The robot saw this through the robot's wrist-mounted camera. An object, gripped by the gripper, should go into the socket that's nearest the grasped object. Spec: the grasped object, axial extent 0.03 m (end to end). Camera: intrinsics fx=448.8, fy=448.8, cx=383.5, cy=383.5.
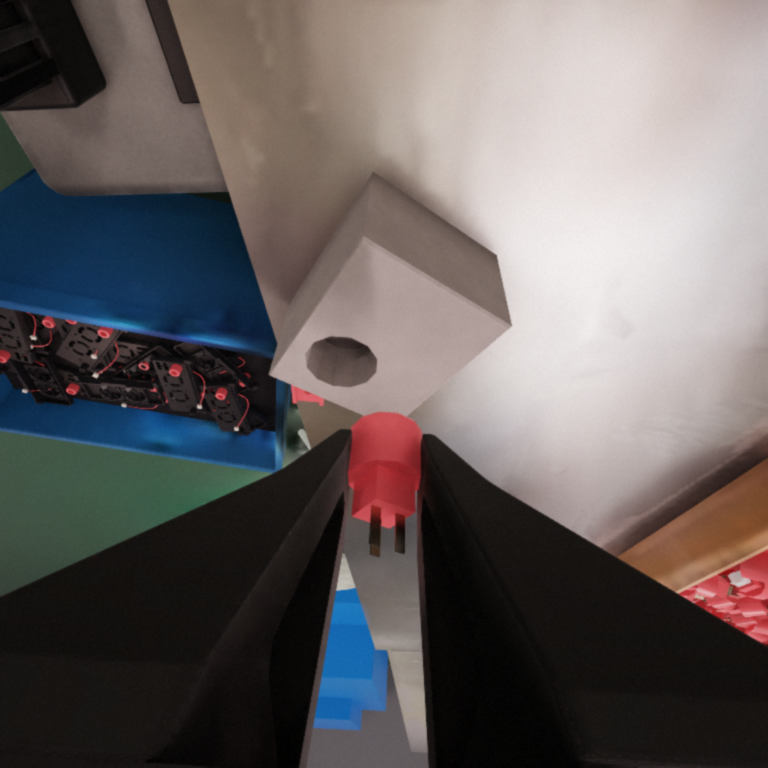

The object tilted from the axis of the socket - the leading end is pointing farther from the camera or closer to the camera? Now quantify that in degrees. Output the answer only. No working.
0.5° farther
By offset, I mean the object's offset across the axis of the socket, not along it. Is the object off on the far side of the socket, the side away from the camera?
No
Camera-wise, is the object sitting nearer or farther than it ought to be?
nearer
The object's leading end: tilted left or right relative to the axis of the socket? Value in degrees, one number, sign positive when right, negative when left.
-0.6
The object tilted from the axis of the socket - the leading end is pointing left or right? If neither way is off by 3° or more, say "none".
none
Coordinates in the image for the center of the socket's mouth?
(341, 363)
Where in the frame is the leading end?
(386, 431)
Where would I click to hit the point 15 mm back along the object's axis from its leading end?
(384, 486)
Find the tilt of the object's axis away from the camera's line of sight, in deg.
53.9
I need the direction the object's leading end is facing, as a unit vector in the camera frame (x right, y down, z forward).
[0.03, -0.74, 0.67]
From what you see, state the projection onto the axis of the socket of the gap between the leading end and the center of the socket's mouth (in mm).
30.0
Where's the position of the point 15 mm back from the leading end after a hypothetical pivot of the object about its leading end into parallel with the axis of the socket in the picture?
(383, 487)
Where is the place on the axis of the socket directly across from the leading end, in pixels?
(328, 446)
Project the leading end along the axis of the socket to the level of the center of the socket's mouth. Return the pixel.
(390, 346)
